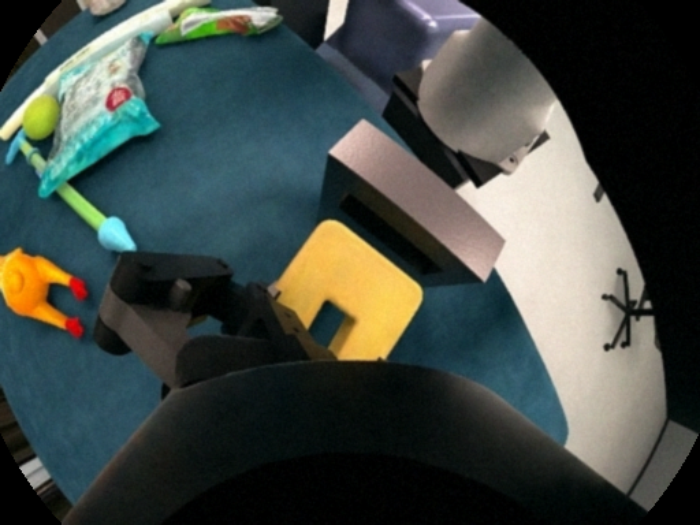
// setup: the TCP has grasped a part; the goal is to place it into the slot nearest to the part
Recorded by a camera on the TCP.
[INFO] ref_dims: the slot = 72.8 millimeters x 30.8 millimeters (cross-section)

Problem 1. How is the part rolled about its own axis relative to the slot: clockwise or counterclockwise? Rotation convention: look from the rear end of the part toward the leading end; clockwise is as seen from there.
Clockwise
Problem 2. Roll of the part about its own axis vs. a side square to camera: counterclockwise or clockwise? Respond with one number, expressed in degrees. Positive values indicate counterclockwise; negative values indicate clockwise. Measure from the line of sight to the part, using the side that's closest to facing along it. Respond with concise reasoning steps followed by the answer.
Across its leading end, its midline runs from (331, 222) to (413, 286)
Square to the camera, that would run from (330, 225) to (416, 286)
So it's rolled about 11° clockwise
Final answer: -11
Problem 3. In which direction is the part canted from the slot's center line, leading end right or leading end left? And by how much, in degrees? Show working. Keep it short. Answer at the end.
Leading end at (373, 255)
50 mm back along its center line: (323, 325)
If it were straight, that would be at (321, 324)
The difference has a component of 1.9 px right
At about 1.78 px/mm, that's 1.9 / 1.78 = 1.1 mm
Its rear end leans asin(1.1 / 50) = 1° that way, so its leading end points left
Final answer: Left, 1 deg
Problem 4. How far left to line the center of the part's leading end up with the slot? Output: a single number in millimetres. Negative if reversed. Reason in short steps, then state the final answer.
Leading end at (373, 255), slot at (388, 236)
Gap along the axis ≈ 14.9 mm
Pushed straight in, it lands at (388, 236)
Its miss has a component of 0.4 px left
Scale that way ≈ 1.66 px/mm
Offset = 0.4 / 1.66 = 0.2 mm
Final answer: -0.2
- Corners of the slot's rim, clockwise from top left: (344, 189), (445, 271), (422, 275), (337, 207)
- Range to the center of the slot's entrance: 16.2 cm
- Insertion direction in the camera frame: [0.60, -0.78, 0.20]
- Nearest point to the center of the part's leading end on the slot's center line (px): (374, 255)
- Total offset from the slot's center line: 0.3 mm
